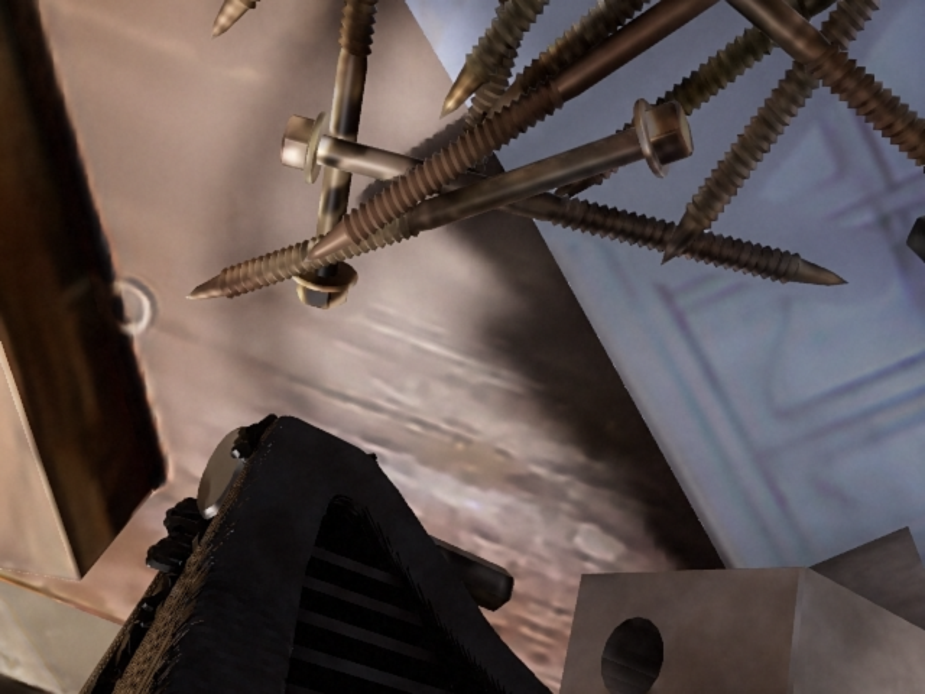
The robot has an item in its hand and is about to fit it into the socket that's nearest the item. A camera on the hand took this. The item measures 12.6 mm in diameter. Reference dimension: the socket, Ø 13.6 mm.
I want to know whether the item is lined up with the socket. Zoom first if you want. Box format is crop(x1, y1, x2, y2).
crop(430, 374, 750, 694)
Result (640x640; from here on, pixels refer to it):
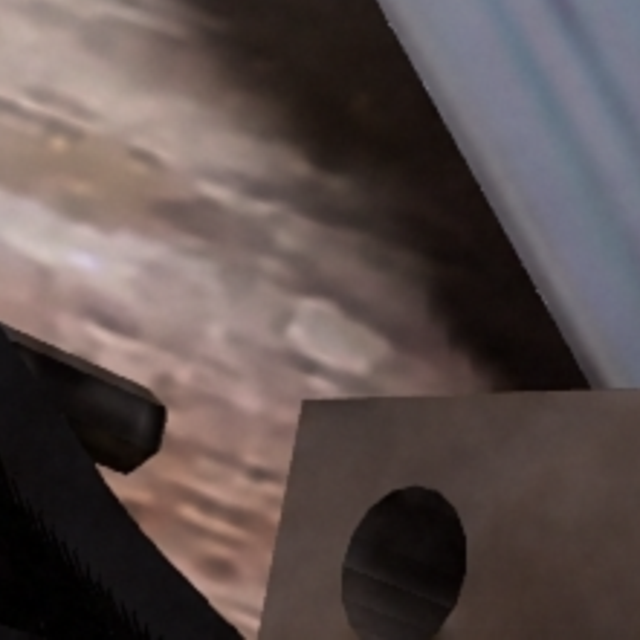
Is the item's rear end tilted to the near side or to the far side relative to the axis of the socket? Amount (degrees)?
Far side, 2°
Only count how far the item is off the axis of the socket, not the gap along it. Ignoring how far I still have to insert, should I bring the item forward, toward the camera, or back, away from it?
I should bring it back.
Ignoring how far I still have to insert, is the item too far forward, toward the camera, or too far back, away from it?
It's too far forward.
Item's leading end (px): (145, 434)
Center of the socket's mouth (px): (402, 568)
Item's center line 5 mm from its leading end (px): (92, 412)
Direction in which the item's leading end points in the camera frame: [0.77, 0.43, 0.46]
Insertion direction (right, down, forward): [0.76, 0.43, 0.49]
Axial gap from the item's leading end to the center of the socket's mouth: 30.2 mm
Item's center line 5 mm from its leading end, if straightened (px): (93, 413)
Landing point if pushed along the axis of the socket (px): (424, 551)
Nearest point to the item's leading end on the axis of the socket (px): (122, 454)
